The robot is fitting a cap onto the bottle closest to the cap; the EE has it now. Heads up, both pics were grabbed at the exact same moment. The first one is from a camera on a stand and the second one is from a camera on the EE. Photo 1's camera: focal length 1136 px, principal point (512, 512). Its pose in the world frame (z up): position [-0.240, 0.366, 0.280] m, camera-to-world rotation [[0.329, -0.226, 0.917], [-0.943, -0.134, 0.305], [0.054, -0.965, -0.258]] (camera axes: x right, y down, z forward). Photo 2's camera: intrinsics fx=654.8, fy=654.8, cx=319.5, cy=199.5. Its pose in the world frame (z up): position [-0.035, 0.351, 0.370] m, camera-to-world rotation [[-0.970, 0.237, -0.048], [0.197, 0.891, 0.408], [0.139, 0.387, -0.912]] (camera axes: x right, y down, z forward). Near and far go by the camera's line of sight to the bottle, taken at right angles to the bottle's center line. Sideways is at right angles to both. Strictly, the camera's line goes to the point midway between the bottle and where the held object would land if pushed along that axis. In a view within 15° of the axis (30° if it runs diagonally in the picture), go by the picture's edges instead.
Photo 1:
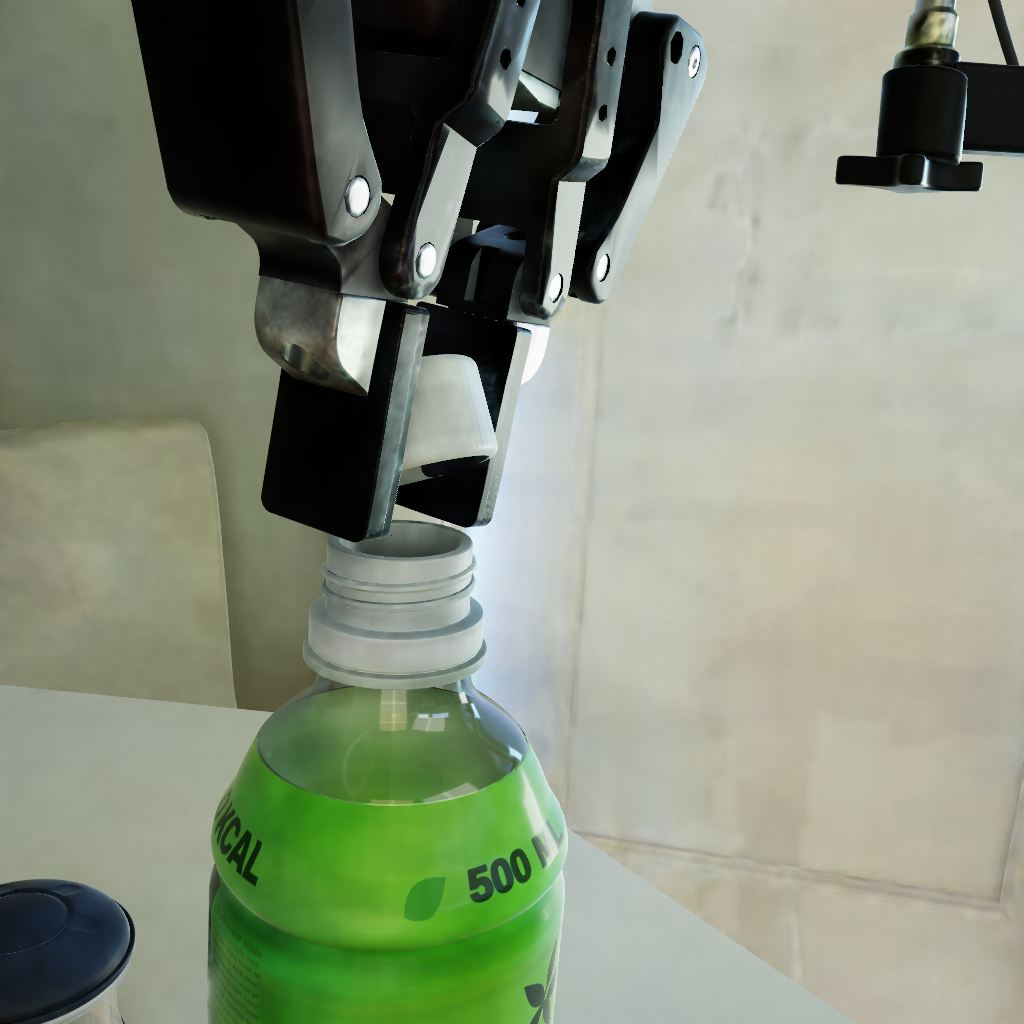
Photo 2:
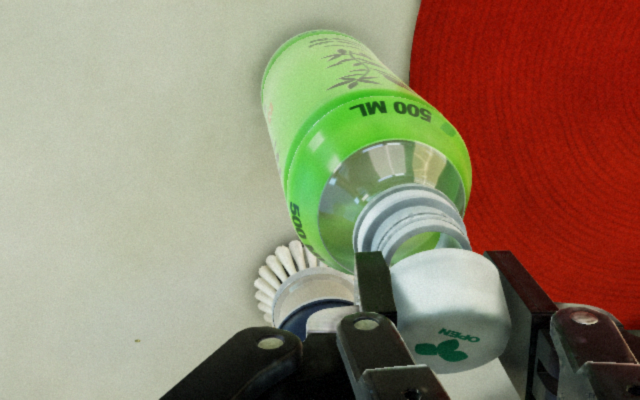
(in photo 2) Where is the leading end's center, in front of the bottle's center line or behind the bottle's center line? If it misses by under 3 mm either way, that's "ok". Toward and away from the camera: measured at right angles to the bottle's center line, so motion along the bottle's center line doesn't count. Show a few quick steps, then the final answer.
Photo 2: leading end at (438, 284), bottle at (427, 267)
Photo 1: leading end at (414, 474), bottle at (400, 538)
Let g be the gap along the axis, d the offset away from photo 2's camera, and s the offset to the right in photo 2
s ≈ 0.1 mm
In photo 2 it looks 4.6 mm out along the axis: 0.55 g + 0.83 d = 4.6
In photo 1 it looks 11.0 mm out along the axis: 0.96 g + 0.03 d - 0.28 s = 11.0
Solving: g = 11.6 mm, d = -2.1 mm
=> ok

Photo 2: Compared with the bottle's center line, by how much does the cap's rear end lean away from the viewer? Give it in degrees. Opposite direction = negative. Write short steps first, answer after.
Leading end at (438, 284)
10 mm back along its center line: (444, 318)
If it were straight, that would be at (451, 305)
The difference has a component of 10.1 px away from the viewer
At about 3.47 px/mm, that's 10.1 / 3.47 = 2.9 mm
Its rear end leans asin(2.9 / 10) = 17° that way, so its leading end points toward the viewer
=> 17

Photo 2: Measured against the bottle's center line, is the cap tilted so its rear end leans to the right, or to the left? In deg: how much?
left, 17°

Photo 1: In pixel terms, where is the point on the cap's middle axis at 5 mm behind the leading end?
(407, 446)

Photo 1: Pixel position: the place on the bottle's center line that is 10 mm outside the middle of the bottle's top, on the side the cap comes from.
(402, 482)

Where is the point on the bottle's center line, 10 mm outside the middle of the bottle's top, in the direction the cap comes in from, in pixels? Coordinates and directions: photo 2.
(439, 287)

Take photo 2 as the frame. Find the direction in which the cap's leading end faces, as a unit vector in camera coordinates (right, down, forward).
[-0.02, -0.72, 0.69]

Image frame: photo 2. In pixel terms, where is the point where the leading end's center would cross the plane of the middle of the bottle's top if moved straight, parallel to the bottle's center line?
(424, 262)

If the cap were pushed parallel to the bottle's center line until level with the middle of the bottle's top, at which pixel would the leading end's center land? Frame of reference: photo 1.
(412, 539)
